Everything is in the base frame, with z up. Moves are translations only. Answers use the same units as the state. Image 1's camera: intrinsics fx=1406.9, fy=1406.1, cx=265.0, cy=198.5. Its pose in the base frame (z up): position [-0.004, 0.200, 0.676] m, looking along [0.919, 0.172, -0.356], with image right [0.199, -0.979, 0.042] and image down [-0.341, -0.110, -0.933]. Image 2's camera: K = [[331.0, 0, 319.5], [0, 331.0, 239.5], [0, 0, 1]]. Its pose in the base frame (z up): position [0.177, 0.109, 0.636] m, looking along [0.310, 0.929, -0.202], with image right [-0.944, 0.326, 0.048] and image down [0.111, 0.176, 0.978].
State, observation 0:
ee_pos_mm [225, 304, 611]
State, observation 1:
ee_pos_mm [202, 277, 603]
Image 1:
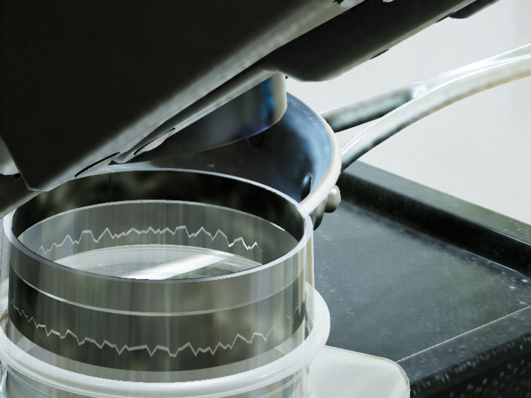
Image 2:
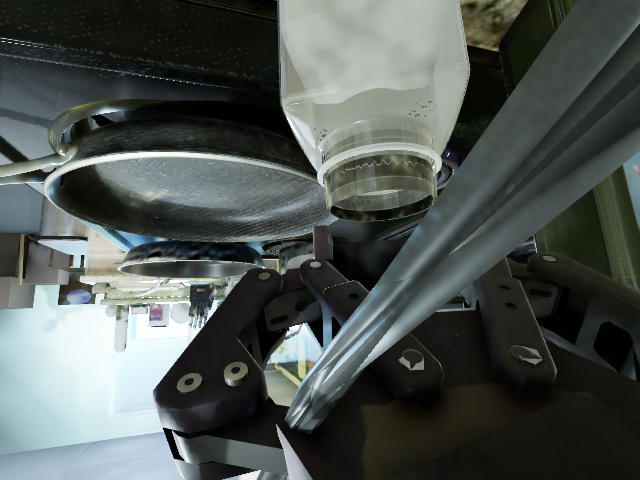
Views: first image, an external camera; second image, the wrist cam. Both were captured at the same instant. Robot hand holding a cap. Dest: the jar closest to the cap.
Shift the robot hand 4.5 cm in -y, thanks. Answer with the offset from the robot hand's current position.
[0, -45, 0]
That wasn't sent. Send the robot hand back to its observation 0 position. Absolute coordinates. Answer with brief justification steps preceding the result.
Now at [202, 277, 603]
Move by [23, 27, 8]
x: 202 + 23 = 225
y: 277 + 27 = 304
z: 603 + 8 = 611
Answer: [225, 304, 611]
